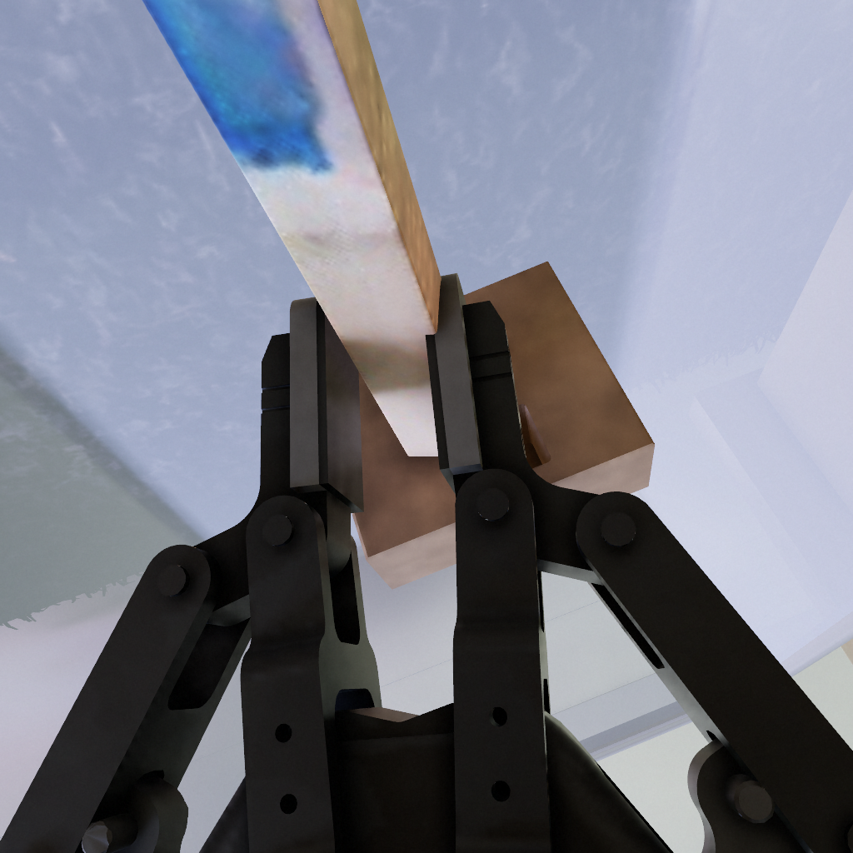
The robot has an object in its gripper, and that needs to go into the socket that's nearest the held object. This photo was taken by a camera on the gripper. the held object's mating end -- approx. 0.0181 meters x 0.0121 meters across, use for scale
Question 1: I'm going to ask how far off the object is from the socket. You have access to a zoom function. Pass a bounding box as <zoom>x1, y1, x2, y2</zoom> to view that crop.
<zoom>320, 190, 700, 570</zoom>
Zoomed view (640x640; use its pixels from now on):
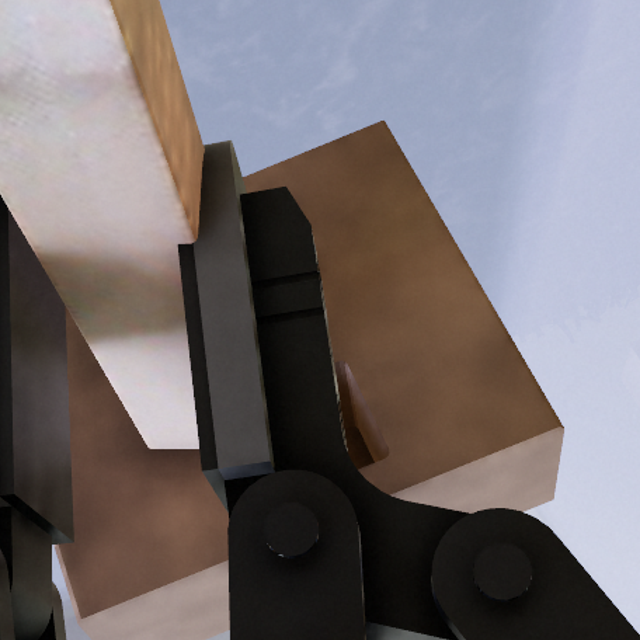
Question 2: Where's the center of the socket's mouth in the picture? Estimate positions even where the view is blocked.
(293, 436)
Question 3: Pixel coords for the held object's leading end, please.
(211, 412)
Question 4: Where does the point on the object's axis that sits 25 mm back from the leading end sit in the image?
(178, 332)
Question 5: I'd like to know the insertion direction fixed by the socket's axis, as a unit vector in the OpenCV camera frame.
[0.20, 0.47, 0.86]
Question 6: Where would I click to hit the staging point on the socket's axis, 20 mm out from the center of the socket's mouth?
(274, 369)
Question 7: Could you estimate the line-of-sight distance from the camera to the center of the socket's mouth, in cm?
17.9 cm
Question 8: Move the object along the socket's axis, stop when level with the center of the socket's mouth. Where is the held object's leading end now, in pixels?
(215, 423)
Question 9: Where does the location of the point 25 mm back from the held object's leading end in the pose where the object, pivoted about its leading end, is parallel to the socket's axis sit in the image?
(176, 324)
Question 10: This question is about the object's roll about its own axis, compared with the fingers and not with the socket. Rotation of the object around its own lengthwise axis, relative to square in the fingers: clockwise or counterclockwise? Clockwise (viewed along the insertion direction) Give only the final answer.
Clockwise
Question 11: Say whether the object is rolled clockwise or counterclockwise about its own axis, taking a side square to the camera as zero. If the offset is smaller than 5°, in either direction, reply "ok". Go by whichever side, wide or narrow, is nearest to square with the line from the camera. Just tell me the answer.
Clockwise
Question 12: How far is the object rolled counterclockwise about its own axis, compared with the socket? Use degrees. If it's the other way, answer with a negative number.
-24
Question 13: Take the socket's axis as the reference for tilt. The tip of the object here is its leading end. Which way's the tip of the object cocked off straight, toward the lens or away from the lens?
Away
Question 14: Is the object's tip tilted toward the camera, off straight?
No.
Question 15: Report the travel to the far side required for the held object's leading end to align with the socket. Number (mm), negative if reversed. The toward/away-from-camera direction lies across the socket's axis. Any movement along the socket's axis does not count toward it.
-6.1
